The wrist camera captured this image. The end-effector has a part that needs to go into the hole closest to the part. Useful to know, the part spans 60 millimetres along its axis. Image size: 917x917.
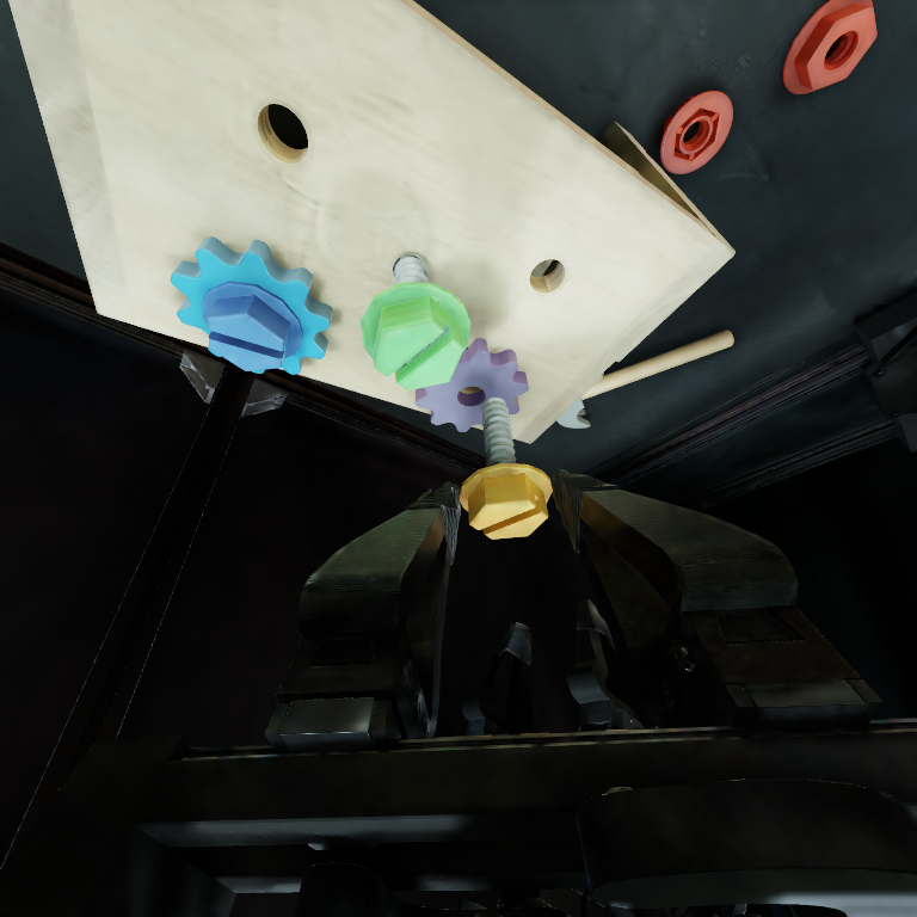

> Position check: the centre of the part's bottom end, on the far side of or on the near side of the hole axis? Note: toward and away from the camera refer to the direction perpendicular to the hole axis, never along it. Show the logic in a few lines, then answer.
Leading end at (493, 405), hole at (471, 396)
Gap along the axis ≈ 10.6 mm
Pushed straight in, it lands at (491, 388)
Its miss has a component of 5.6 px to the near side
Scale that way ≈ 1.51 px/mm
Offset = 5.6 / 1.51 = 3.7 mm
Final answer: near side
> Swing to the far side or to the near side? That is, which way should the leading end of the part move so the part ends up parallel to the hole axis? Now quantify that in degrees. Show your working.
If it were straight, the part would be seen about 48° from end-on
It's seen about 42° from end-on
Its tail end leans 48 - 42 = 6° to the near side, so its leading end points to the far side
Final answer: near side, 6°
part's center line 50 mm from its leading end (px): (504, 498)
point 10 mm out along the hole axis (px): (472, 412)
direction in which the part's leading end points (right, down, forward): [-0.02, -0.76, 0.65]
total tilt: 6°
